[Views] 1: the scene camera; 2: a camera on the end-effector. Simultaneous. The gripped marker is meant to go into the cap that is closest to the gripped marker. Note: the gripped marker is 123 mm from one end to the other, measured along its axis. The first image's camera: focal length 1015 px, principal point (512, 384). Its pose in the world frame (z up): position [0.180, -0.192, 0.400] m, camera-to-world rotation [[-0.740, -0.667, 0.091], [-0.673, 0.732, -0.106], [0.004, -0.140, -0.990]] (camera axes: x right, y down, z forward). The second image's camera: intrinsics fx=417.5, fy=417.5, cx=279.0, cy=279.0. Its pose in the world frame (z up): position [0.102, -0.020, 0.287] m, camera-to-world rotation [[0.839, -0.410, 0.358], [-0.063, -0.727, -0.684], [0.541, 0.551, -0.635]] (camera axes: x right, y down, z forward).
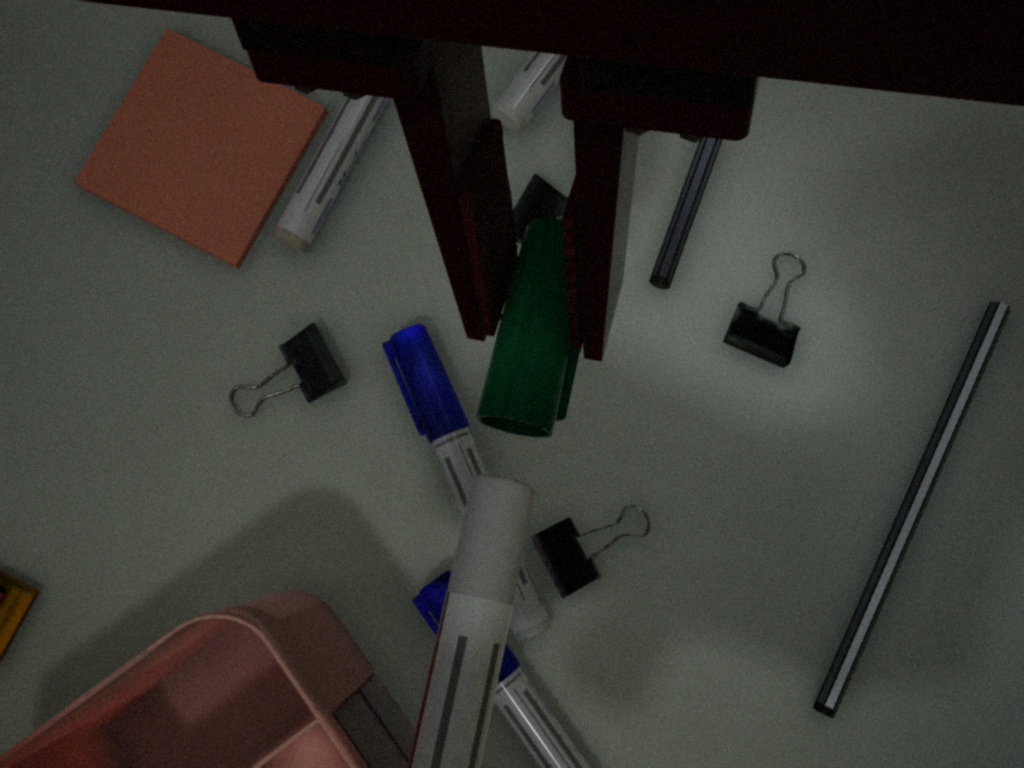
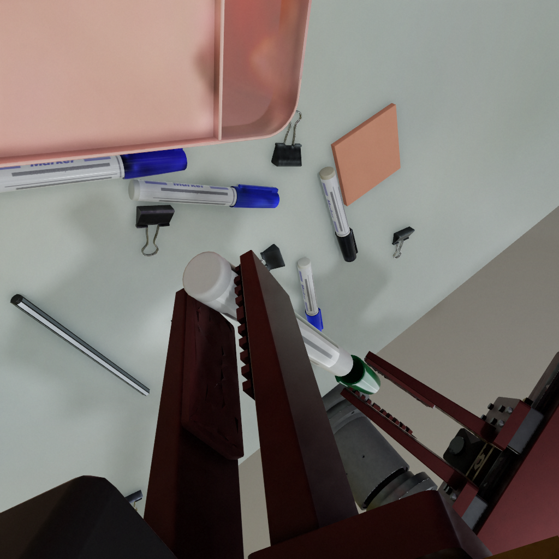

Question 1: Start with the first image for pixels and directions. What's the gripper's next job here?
Move the gripped marker 0.6 mm left and 1.9 mm closer to the camera. Then slide it straight in.
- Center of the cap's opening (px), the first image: (514, 426)
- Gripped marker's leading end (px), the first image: (504, 481)
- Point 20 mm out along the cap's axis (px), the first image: (492, 522)
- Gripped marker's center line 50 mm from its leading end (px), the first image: (450, 734)
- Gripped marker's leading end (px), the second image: (340, 363)
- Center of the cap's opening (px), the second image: (350, 369)
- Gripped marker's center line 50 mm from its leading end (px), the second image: (304, 339)
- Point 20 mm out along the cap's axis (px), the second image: (338, 361)
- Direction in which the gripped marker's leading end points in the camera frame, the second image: [0.42, 0.36, 0.83]
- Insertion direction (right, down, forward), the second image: [0.42, 0.37, 0.83]
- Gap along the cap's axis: 11.2 mm
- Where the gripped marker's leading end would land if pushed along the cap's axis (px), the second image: (346, 367)
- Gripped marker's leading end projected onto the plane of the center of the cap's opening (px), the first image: (516, 429)

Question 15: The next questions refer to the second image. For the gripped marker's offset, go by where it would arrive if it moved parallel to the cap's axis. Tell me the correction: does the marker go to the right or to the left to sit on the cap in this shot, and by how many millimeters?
To the right, 1.7 millimeters

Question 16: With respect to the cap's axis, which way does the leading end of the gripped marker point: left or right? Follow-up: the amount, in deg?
0 deg
